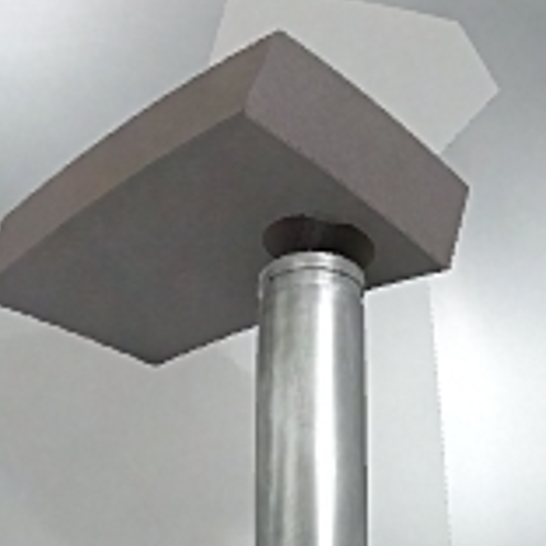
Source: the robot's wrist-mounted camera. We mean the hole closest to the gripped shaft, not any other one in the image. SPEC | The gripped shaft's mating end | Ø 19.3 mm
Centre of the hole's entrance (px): [318, 246]
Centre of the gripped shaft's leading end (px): [311, 276]
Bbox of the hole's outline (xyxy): [262, 214, 375, 275]
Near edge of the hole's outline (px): [327, 216]
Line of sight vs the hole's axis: 53 deg
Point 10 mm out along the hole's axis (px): [307, 281]
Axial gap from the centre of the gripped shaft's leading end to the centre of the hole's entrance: 9.5 mm
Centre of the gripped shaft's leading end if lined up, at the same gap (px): [308, 280]
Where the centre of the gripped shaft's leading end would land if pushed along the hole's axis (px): [321, 242]
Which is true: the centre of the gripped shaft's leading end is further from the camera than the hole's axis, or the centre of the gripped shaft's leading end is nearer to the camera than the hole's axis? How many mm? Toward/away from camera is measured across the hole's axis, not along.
1.6 mm nearer
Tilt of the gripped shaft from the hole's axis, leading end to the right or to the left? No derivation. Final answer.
Left
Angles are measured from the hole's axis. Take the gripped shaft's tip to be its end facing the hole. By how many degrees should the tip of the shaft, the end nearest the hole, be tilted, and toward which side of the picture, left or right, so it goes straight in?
11° to the right
